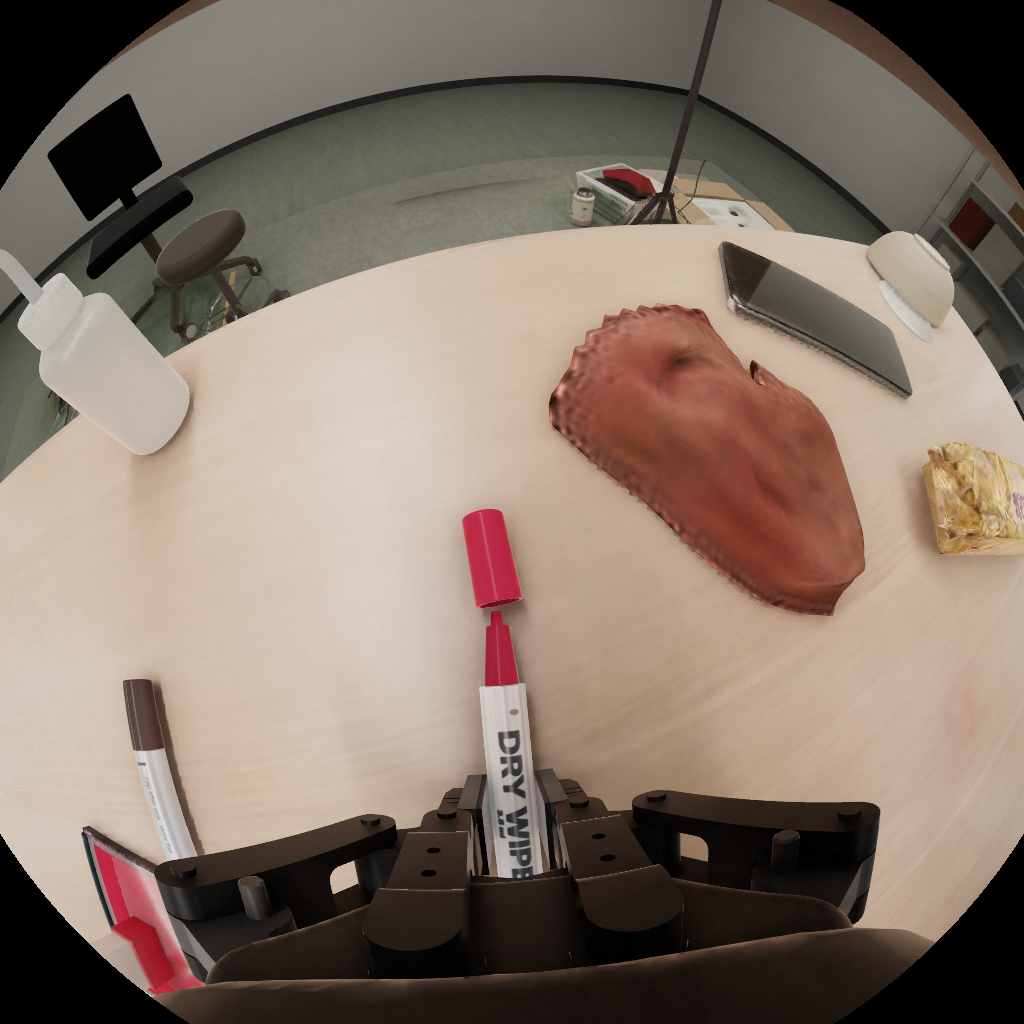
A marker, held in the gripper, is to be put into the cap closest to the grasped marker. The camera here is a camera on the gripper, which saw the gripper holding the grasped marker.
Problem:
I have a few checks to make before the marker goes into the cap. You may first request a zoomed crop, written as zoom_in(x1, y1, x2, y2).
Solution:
zoom_in(420, 550, 560, 690)
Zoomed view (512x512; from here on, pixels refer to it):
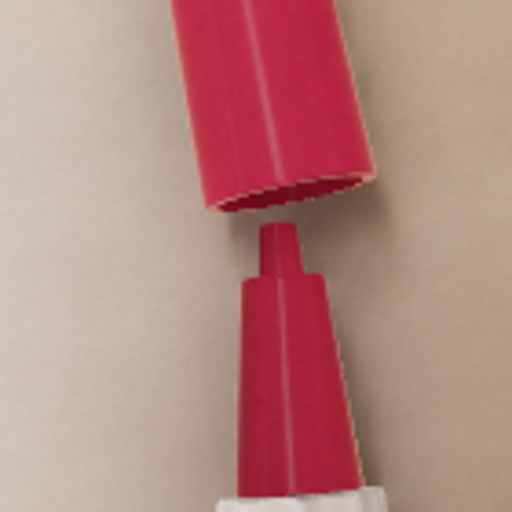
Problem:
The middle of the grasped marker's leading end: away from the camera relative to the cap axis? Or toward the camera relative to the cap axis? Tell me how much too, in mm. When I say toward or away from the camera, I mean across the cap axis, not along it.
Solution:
Unclear from this view: somewhere between 9.0 mm toward and 4.0 mm away. I'd look again from closer, or from another side.
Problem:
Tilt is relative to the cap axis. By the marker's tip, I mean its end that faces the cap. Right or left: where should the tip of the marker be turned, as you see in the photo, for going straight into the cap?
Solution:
left
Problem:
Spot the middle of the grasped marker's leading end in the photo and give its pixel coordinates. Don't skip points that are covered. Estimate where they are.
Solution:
(277, 225)
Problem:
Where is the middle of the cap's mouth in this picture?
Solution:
(290, 194)
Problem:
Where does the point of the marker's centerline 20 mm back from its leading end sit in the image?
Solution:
(295, 434)
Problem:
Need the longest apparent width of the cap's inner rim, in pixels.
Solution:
151 px
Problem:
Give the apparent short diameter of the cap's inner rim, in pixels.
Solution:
18 px
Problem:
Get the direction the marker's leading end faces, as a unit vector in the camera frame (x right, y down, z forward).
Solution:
[-0.09, -0.93, 0.37]
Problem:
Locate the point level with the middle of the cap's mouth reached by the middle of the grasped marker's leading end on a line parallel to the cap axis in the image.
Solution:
(272, 198)
